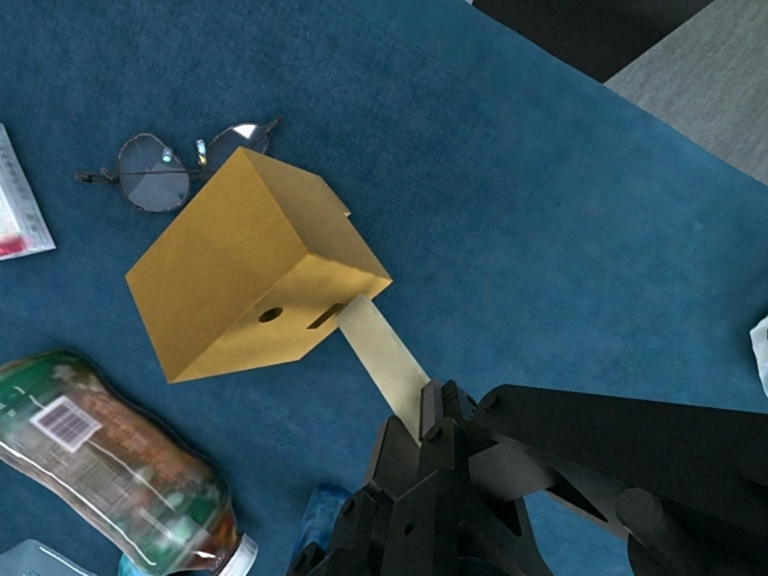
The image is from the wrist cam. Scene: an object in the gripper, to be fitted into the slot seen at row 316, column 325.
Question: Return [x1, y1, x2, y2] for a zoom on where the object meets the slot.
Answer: [270, 270, 450, 450]
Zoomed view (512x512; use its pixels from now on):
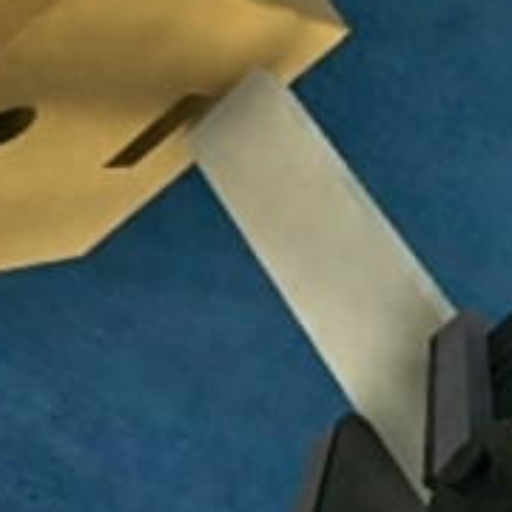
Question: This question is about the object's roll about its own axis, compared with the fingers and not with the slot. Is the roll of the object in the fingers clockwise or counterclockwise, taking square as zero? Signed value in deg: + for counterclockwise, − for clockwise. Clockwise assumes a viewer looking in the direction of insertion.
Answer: -1
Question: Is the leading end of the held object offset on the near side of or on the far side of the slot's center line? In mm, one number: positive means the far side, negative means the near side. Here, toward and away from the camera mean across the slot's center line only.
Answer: 5.1
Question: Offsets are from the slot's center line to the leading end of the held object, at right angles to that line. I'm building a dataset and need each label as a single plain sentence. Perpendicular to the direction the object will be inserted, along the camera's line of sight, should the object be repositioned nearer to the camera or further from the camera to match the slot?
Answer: It should be repositioned nearer to the camera.
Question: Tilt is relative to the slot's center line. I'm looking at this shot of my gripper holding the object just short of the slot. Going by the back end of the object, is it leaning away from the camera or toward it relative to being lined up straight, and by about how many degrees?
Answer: Toward the camera, 10°
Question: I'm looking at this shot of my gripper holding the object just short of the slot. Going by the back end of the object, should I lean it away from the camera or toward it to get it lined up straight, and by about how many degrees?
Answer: Away from the camera, 10°
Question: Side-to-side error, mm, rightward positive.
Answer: 12.5 mm
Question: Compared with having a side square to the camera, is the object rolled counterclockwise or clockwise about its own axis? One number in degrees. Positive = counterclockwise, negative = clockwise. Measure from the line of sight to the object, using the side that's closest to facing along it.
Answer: 21
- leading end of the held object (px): (230, 107)
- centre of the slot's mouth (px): (158, 131)
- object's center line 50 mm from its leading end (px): (399, 349)
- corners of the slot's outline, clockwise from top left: (100, 168), (187, 93), (215, 96), (132, 166)
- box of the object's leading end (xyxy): [181, 66, 278, 145]
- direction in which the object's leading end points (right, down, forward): [-0.55, -0.70, 0.45]
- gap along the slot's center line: 1.5 mm
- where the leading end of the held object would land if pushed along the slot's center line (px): (226, 100)
